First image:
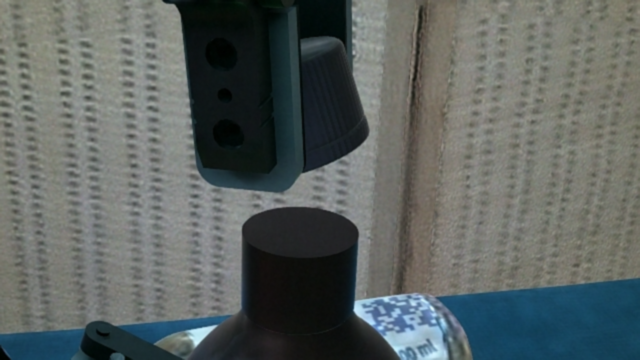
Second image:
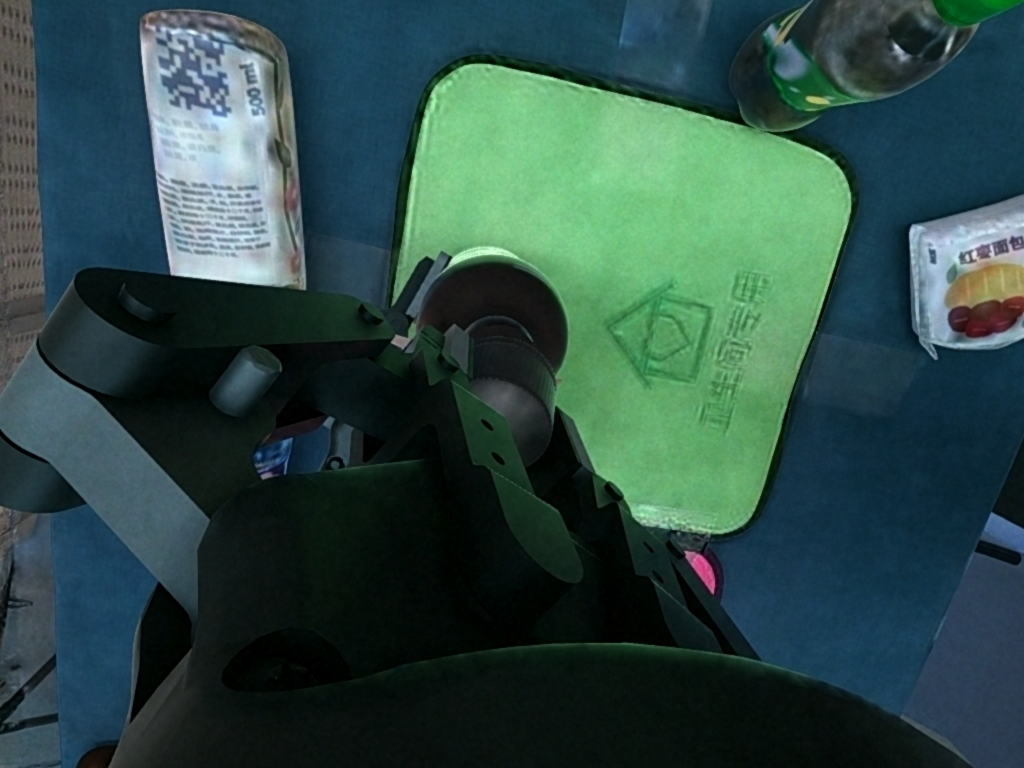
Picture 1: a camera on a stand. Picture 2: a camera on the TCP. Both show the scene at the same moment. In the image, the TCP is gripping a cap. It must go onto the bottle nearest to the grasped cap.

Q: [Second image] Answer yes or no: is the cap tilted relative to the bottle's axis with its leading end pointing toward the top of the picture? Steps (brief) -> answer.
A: Leading end at [501, 384]
10 mm back along its center line: [497, 402]
If it were straight, that would be at [503, 393]
The difference has a component of 9.7 px toward the bottom of the picture
At about 3.41 px/mm, that's 9.7 / 3.41 = 2.8 mm
Its tail end leans asin(2.8 / 10) = 16° that way, so its leading end points toward the top of the picture
=> Yes
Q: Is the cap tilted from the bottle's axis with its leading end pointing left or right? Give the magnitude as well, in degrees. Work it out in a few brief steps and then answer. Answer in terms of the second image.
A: Leading end at [501, 384]
10 mm back along its center line: [497, 402]
If it were straight, that would be at [503, 393]
The difference has a component of 6.3 px left
At about 3.56 px/mm, that's 6.3 / 3.56 = 1.8 mm
Its tail end leans asin(1.8 / 10) = 10° that way, so its leading end points right
=> Right, 10°
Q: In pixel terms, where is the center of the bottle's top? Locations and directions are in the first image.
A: [300, 230]
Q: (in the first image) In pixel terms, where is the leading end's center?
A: [301, 152]
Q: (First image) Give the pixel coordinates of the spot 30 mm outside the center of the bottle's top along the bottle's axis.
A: [306, 110]
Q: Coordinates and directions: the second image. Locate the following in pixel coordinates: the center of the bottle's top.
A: [498, 366]
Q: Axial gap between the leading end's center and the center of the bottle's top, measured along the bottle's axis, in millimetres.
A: 19.8 mm
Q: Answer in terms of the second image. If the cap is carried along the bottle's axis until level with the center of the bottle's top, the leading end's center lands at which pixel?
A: [497, 368]
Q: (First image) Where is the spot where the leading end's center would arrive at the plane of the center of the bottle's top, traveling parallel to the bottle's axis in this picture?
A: [297, 230]
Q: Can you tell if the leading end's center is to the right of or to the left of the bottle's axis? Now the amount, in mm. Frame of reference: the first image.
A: Left, 0.7 mm
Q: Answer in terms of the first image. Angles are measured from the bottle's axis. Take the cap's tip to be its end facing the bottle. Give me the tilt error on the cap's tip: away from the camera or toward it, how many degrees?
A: Toward the camera, 3°
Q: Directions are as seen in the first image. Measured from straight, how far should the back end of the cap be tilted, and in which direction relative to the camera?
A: 3°, toward the camera
